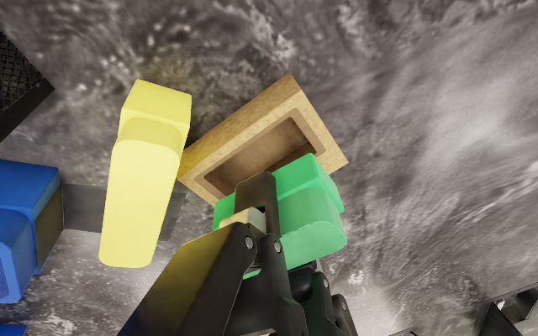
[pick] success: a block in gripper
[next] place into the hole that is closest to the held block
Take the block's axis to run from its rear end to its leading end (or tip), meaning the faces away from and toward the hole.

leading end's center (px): [274, 194]
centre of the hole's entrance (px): [260, 164]
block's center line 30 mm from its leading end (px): [280, 240]
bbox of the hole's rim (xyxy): [202, 115, 317, 204]
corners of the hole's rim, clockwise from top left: [202, 177], [290, 115], [317, 152], [236, 204]
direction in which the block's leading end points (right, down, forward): [-0.08, -0.68, 0.73]
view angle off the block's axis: 49 degrees
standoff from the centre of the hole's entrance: 25.4 mm
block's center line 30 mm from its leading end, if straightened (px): [286, 236]
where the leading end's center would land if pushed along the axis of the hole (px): [266, 167]

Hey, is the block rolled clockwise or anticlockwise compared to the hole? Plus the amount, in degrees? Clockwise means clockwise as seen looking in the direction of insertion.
0 degrees

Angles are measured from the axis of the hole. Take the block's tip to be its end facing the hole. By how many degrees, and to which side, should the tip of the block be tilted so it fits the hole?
7° to the left

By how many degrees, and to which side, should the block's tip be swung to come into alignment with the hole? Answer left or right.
7 degrees, left

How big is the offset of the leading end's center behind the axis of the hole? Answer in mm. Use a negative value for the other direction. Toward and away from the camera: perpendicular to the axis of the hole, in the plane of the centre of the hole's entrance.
3.4

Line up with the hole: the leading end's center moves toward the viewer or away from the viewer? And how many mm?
toward, 3.4 mm

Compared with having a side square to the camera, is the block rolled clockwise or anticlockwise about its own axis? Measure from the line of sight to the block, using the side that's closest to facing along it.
anticlockwise

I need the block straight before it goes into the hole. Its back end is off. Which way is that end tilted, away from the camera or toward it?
Away from the camera.

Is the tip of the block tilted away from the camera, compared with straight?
No
